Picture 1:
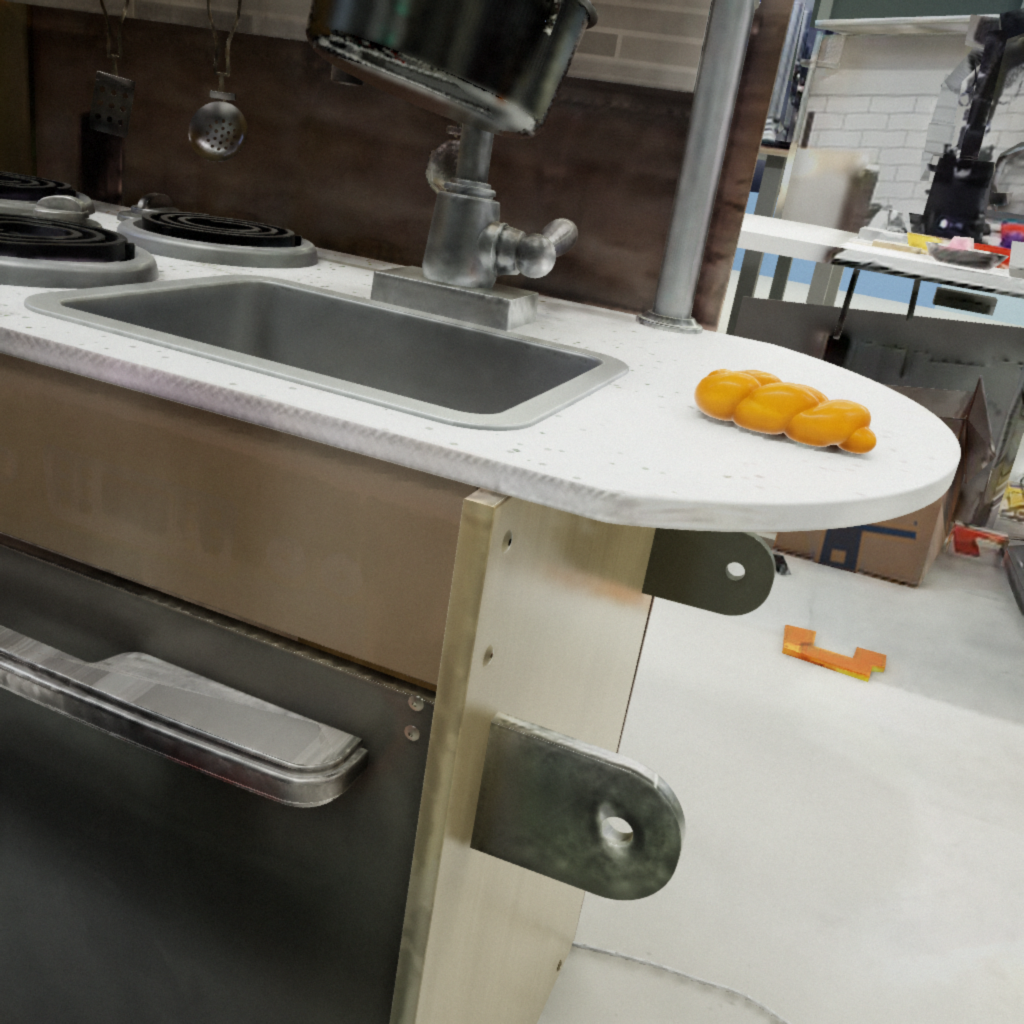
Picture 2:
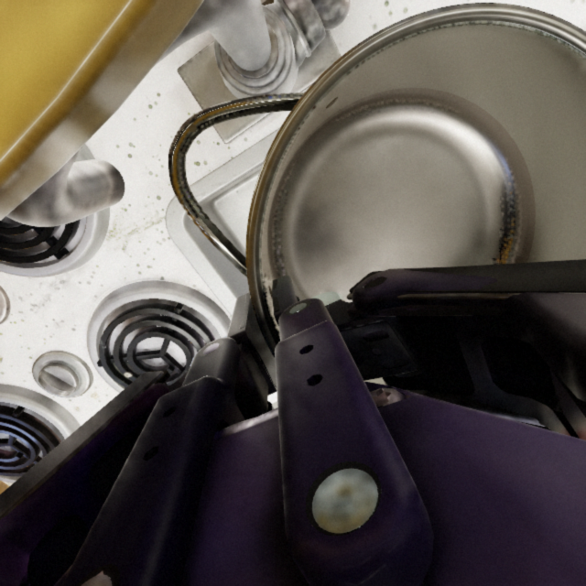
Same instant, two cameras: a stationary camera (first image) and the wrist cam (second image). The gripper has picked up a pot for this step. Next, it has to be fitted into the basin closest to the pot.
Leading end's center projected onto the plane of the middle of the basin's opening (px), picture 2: [350, 191]
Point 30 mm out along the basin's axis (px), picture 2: [360, 242]
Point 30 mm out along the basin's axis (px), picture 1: [353, 271]
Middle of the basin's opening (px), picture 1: [348, 332]
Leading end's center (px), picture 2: [391, 236]
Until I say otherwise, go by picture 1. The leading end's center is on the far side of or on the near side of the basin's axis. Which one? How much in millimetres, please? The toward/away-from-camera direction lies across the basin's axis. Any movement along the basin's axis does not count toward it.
Far side, 18.9 mm
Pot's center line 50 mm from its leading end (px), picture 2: [444, 249]
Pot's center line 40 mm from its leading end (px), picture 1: [449, 12]
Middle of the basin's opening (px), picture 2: [353, 230]
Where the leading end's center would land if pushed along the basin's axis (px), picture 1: [396, 330]
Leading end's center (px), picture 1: [421, 99]
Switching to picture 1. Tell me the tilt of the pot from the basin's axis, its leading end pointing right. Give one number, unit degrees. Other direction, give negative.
-13
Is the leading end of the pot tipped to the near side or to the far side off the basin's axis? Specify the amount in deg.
Near side, 3°
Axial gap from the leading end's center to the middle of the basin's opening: 111.5 mm
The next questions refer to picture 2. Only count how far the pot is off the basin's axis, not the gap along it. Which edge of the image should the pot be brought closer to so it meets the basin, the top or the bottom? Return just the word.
bottom
